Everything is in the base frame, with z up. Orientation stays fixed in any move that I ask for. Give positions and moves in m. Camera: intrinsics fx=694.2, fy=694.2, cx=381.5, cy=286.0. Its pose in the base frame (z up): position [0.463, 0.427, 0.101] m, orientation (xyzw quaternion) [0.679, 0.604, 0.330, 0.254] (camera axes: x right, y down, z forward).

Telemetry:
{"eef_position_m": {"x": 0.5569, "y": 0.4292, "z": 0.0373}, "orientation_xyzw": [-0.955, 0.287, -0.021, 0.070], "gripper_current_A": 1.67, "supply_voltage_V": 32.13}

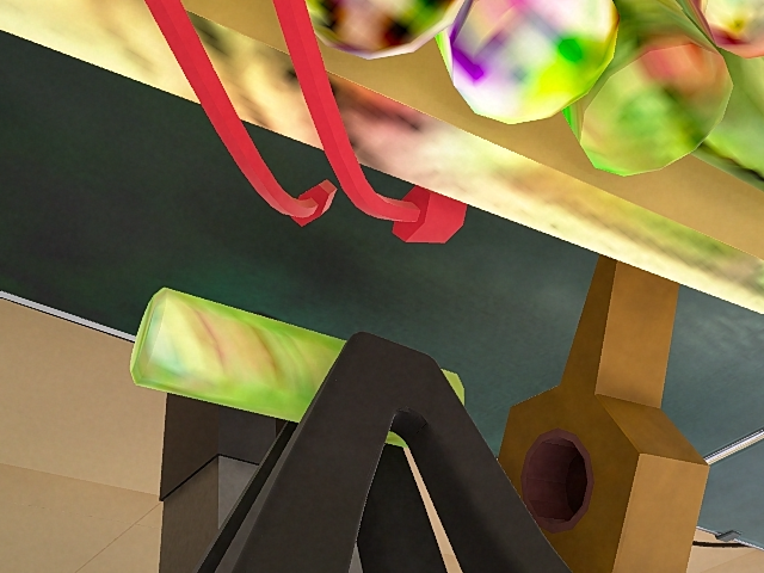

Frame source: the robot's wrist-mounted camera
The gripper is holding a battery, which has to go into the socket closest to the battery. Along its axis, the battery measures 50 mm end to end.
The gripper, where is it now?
{"x": 0.5569, "y": 0.4292, "z": 0.0373}
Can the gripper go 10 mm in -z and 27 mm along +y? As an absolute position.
{"x": 0.5569, "y": 0.4562, "z": 0.0273}
